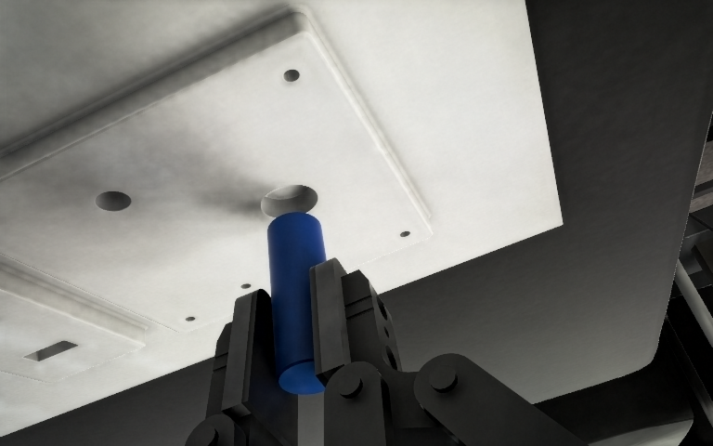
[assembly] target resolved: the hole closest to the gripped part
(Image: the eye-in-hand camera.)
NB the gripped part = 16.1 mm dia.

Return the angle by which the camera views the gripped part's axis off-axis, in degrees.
46.2 deg
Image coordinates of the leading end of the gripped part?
(294, 230)
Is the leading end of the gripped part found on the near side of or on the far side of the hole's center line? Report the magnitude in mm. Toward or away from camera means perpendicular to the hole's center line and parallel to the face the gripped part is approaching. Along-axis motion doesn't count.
Far side, 0.4 mm
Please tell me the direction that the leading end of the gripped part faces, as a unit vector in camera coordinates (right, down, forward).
[-0.15, -0.71, 0.69]
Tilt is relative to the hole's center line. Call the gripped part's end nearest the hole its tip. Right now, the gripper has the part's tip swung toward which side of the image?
Right
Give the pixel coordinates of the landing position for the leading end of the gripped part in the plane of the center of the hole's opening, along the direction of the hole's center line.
(289, 203)
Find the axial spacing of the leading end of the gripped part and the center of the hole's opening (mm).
9.8 mm
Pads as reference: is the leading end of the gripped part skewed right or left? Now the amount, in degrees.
Right, 0.7 deg
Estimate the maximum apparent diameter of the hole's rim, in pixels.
57 px
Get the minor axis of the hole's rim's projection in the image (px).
32 px
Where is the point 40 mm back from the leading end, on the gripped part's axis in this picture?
(307, 345)
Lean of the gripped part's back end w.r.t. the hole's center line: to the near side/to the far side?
Near side
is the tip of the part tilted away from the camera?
yes
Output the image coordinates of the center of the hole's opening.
(289, 202)
